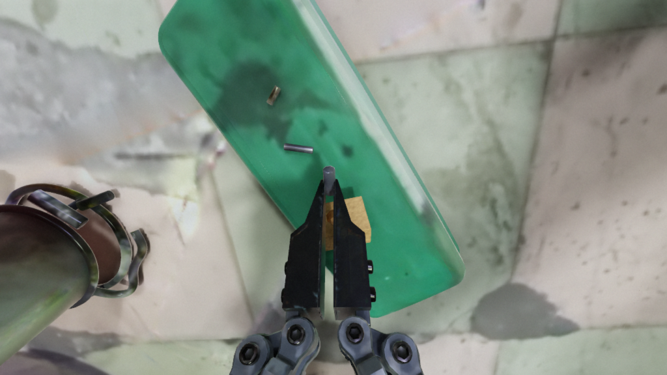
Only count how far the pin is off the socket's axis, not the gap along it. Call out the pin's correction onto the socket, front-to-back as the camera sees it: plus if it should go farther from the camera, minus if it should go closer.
+2.6 mm
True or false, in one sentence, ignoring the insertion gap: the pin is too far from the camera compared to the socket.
False, it is not too far from the camera.
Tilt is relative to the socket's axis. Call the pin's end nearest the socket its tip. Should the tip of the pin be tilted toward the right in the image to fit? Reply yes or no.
yes
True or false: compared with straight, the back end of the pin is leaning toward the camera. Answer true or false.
false
